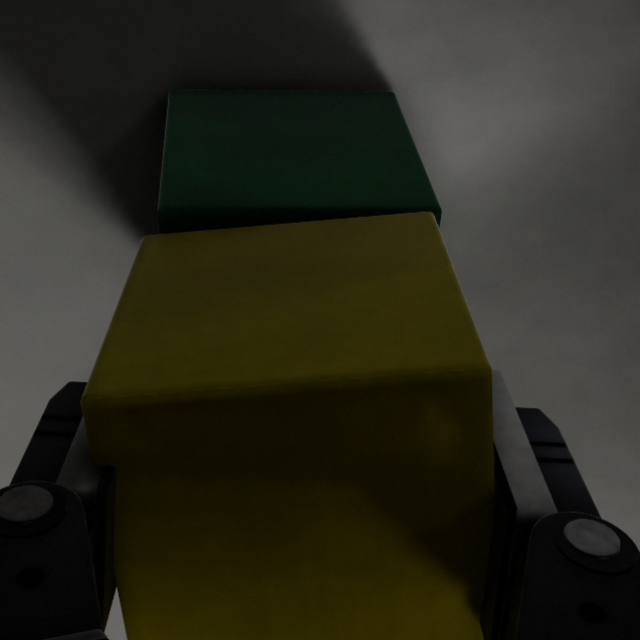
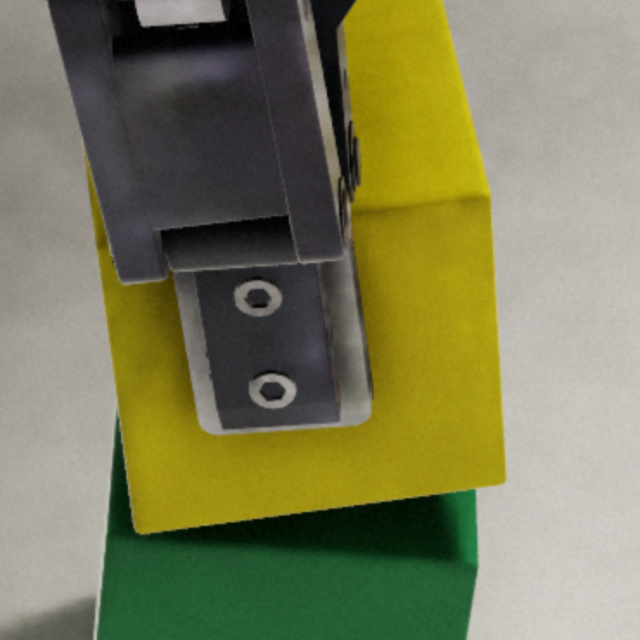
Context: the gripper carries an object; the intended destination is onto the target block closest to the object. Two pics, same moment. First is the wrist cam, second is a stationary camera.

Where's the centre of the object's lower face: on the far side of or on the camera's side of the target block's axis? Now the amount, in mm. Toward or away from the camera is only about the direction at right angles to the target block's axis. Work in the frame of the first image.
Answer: 0 mm

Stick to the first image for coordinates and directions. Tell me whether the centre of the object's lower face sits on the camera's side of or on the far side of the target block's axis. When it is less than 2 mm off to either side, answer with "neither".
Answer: neither

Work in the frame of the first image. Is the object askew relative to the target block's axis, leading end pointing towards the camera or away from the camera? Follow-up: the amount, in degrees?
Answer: 11° away

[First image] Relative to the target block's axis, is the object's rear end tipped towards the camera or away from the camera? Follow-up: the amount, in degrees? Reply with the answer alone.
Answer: 11° towards

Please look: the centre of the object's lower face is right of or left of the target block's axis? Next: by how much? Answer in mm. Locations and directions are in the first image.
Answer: 0 mm

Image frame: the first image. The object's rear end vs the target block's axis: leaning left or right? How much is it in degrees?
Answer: 3° left

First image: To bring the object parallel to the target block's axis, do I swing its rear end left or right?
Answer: right

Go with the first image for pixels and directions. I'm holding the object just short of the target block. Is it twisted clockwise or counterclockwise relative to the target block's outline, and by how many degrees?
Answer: Counterclockwise, 8 degrees.

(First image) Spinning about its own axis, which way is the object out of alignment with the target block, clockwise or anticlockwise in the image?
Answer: It's out anticlockwise.
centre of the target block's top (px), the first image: (295, 323)
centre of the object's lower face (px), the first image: (300, 349)
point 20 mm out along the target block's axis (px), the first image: (304, 400)
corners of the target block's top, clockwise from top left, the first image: (155, 209), (444, 208), (413, 419), (162, 424)
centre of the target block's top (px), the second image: (296, 437)
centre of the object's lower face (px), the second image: (300, 392)
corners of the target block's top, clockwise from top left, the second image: (122, 316), (473, 348), (481, 566), (105, 534)
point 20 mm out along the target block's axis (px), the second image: (311, 318)
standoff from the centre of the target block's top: 8 mm
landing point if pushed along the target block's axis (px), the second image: (294, 436)
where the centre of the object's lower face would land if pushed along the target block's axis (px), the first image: (296, 322)

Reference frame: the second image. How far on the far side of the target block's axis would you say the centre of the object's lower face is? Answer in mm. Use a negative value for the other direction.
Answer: 0
